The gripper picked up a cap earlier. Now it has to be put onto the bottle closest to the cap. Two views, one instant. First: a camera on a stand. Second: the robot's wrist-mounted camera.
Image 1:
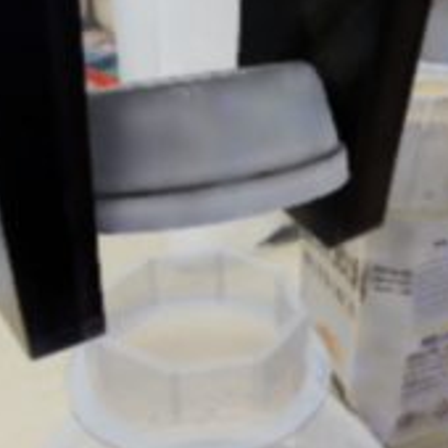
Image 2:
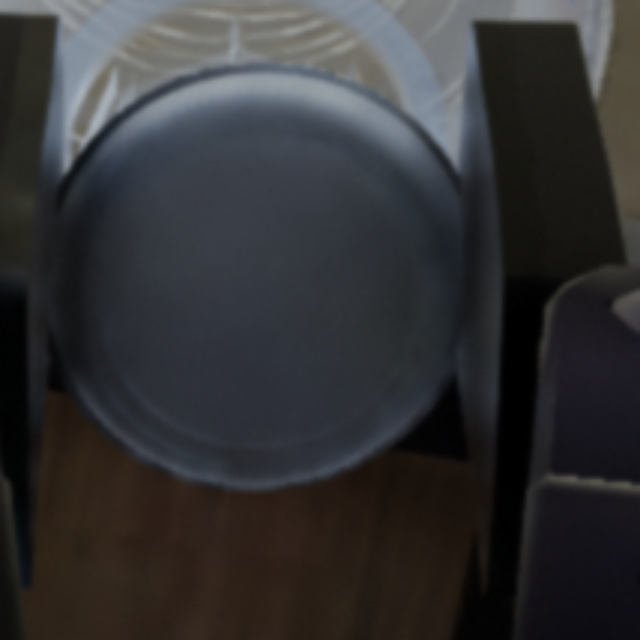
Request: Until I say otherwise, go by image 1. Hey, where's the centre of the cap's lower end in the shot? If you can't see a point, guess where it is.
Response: (207, 200)
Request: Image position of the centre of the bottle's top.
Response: (199, 301)
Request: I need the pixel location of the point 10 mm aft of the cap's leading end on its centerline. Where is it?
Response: (186, 98)
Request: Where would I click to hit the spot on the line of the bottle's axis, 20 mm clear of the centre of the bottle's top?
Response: (190, 124)
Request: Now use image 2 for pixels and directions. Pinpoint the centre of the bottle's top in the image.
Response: (236, 208)
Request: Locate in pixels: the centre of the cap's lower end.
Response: (261, 270)
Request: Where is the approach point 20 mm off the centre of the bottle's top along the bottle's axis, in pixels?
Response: (241, 315)
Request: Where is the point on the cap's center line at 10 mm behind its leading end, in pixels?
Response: (264, 282)
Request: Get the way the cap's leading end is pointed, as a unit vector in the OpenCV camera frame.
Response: [-0.06, 0.01, 1.00]
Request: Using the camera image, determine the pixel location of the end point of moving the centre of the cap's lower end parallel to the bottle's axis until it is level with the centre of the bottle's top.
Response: (257, 210)
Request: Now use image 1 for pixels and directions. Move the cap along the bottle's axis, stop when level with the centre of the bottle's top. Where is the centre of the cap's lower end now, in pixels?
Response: (211, 297)
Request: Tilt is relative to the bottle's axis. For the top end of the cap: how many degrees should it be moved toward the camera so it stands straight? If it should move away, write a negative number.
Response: +14.5°
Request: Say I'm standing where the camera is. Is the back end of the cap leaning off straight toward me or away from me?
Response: Away
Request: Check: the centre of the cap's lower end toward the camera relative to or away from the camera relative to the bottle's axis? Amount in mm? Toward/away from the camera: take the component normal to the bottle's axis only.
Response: 0.7 mm away
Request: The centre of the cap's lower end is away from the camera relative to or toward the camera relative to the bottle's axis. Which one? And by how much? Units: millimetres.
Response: 0.7 mm away
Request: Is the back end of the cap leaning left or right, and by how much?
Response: Left, 9.0°
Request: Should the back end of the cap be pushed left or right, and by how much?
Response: Right, 9.0°
